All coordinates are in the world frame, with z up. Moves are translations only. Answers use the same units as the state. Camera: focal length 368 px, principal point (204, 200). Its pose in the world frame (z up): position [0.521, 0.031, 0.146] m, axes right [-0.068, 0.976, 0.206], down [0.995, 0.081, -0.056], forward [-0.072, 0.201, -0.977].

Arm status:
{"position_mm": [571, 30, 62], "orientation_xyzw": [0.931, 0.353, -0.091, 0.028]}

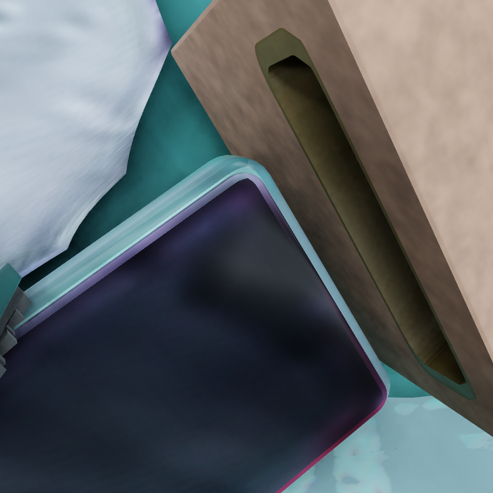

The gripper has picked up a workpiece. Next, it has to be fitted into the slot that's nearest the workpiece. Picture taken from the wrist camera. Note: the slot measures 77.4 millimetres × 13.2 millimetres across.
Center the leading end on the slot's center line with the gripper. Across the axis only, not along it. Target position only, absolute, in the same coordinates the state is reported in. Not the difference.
[566, 26, 77]
